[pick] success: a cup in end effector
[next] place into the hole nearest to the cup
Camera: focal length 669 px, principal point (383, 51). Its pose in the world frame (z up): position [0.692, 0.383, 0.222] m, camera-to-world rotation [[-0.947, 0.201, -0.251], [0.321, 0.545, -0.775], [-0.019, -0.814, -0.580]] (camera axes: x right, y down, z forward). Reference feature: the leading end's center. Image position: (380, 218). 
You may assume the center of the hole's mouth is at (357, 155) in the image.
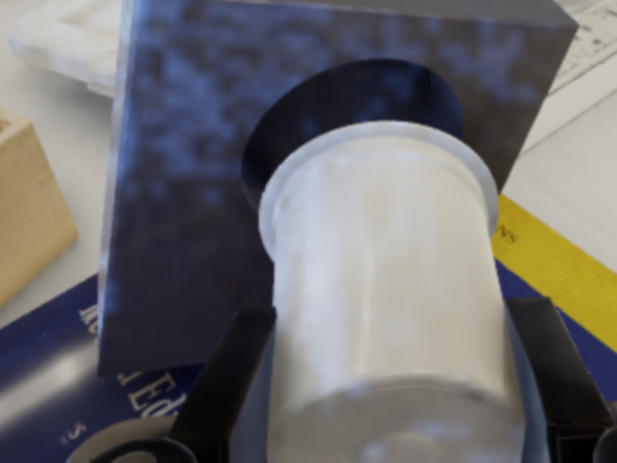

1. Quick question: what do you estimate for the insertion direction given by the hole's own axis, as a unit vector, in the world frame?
[0.00, -1.00, 0.00]
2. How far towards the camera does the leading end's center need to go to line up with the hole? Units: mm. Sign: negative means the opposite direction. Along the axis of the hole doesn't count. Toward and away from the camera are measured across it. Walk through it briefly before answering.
Leading end at (380, 218), hole at (357, 155)
Gap along the axis ≈ 14.9 mm
Pushed straight in, it lands at (358, 168)
Its miss has a component of 11.4 px further from the camera
Scale that way ≈ 3.23 px/mm
Offset = 11.4 / 3.23 = 3.5 mm
Answer: 3.5
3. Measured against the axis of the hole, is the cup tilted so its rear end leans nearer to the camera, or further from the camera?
Nearer
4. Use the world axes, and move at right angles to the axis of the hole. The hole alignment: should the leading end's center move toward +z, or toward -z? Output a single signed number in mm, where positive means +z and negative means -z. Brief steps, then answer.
Move to the right ≈ 0.9 mm, along [-0.97, 0.00, 0.25]
Move further from the camera ≈ -3.5 mm, along [-0.25, 0.00, -0.97]
z: 0.9 × 0.25 + -3.5 × -0.97 = 3.6 mm
Answer: 3.6
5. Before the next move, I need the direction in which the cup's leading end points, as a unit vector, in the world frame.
[-0.26, -0.96, -0.09]
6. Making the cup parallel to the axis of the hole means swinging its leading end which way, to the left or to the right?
Left
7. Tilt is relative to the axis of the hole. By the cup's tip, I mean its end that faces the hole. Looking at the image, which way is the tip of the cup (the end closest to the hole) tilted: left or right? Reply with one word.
right
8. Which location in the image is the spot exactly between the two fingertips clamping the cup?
(393, 355)
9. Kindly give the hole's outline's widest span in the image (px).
234
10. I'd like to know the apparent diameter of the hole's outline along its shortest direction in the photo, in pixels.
163
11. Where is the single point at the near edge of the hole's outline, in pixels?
(321, 71)
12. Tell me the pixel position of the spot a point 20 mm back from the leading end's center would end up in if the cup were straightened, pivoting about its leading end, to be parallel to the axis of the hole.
(416, 302)
